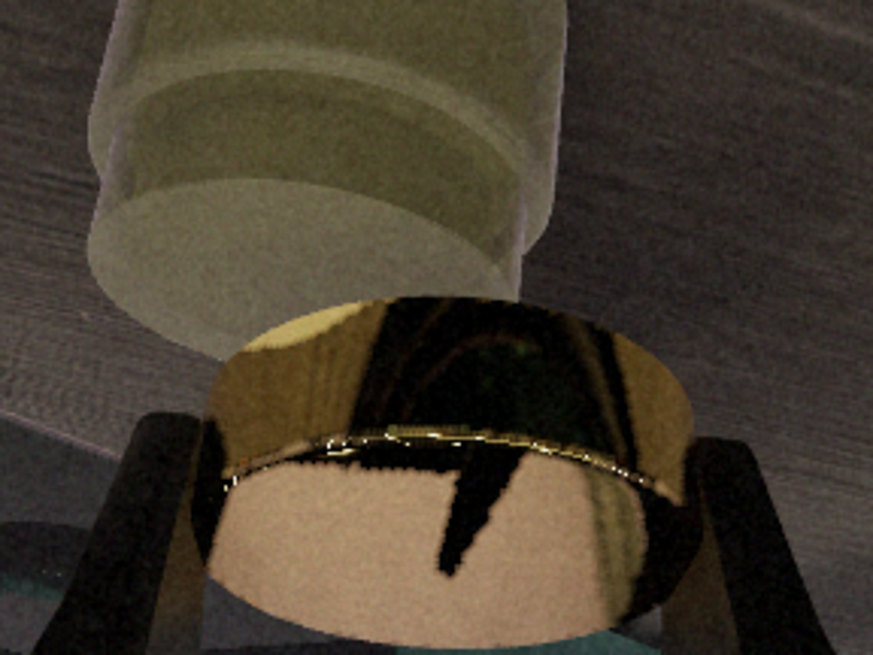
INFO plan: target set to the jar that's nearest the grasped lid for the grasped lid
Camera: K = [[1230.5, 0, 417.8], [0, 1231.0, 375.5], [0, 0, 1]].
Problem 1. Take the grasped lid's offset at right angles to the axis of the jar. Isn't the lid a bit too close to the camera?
No
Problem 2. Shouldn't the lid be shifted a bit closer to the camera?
Yes
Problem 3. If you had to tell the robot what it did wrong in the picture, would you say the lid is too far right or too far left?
I'd say it's too far right.
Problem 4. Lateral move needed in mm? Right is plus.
-18 mm
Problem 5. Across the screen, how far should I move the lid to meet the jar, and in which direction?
18 mm to the left
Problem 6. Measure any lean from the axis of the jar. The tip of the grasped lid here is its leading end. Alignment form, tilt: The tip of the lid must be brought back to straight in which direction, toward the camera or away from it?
The tip must be brought back 9.4° toward the camera.
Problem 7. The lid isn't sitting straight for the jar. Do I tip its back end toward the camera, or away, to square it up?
Away
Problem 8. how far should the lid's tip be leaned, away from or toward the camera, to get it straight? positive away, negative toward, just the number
-9.4°
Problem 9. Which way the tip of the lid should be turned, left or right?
It should be turned to the right.
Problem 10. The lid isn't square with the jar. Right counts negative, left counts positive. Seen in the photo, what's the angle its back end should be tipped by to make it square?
3.1°
